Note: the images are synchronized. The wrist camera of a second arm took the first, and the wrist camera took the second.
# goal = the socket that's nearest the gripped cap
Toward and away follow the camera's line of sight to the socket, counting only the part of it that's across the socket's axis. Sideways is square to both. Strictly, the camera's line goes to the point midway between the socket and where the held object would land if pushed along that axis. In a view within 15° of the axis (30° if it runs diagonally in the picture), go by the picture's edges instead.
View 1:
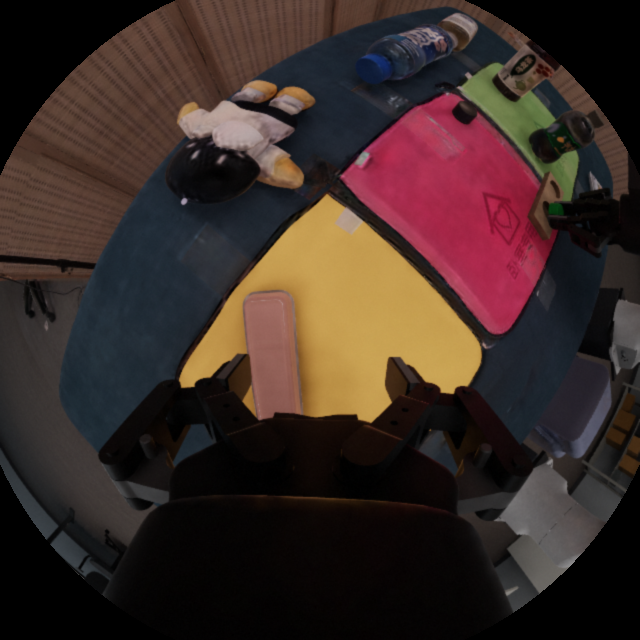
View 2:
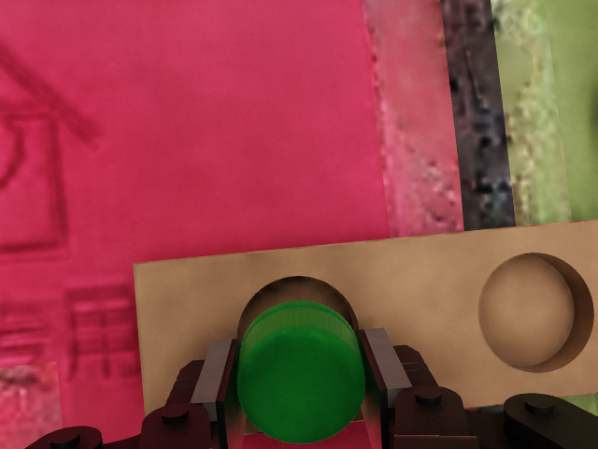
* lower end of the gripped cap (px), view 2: (299, 355)
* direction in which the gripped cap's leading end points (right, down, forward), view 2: [-0.02, -0.25, 0.97]
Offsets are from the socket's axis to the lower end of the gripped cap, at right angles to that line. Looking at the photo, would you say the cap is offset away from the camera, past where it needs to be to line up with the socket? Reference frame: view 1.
Yes
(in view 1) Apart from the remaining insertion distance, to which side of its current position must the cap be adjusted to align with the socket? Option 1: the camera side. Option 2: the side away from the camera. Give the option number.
1
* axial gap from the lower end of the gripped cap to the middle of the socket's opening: 5.4 mm
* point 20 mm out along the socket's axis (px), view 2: (304, 347)
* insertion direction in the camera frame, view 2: [-0.07, 0.07, 1.00]
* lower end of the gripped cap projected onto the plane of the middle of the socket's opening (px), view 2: (298, 352)
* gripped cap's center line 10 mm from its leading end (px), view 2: (300, 374)
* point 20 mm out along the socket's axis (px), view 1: (557, 208)
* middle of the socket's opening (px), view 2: (298, 337)
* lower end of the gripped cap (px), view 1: (551, 212)
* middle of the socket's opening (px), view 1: (548, 210)
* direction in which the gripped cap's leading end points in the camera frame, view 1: [-0.23, -0.35, 0.91]
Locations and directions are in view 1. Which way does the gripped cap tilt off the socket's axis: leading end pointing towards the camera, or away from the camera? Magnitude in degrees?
5 degrees towards
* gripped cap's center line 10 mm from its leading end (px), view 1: (557, 212)
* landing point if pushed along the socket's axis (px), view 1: (549, 212)
